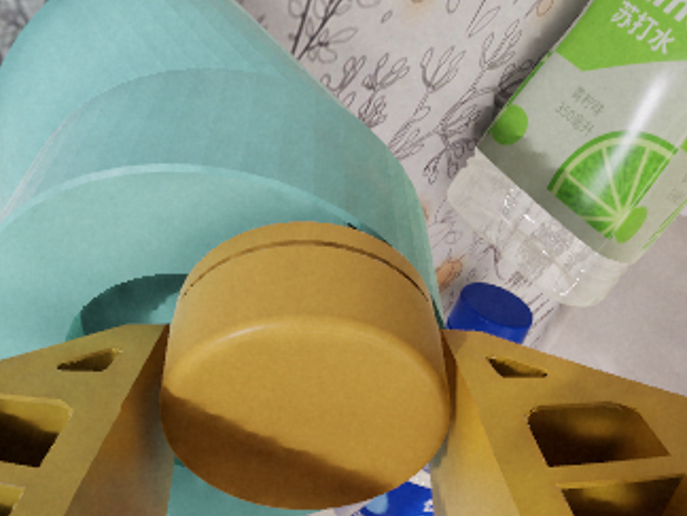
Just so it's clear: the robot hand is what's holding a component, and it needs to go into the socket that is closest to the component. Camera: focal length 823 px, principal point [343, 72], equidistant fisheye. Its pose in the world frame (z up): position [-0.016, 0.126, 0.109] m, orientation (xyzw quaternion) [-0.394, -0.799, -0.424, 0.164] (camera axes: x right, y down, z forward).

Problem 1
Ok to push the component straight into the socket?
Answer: No. Move the component 12.0 mm left and 14.6 mm away from the camera. Then guide it straight in.

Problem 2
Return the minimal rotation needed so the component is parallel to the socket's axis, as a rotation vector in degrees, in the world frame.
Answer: [1, 0, 0]

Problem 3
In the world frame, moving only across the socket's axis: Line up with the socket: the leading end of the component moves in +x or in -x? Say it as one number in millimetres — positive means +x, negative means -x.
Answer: 18.3
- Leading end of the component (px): [304, 325]
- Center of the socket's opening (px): [198, 382]
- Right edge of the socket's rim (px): [336, 398]
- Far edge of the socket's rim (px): [193, 468]
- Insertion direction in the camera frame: [-0.02, -0.39, 0.92]
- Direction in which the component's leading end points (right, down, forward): [-0.04, -0.40, 0.92]
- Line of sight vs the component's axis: 41°
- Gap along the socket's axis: 3.1 mm
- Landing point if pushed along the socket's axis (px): [305, 309]
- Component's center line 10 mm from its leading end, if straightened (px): [302, 386]
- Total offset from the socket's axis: 18.9 mm
